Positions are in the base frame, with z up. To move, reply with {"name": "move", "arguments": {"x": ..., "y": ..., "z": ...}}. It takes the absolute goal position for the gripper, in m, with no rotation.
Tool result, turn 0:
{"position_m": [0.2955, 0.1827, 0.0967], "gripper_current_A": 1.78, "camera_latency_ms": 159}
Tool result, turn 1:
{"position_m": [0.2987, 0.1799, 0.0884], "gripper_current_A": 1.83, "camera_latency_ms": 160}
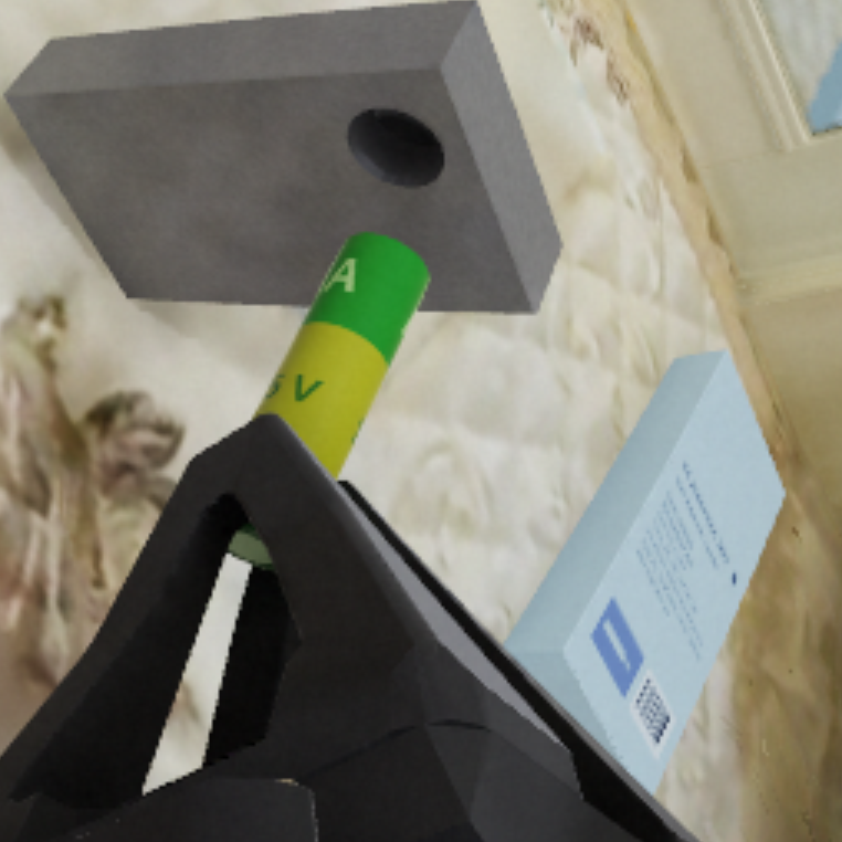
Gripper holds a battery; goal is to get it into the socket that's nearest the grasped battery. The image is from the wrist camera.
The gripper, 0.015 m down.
{"name": "move", "arguments": {"x": 0.2987, "y": 0.1799, "z": 0.0734}}
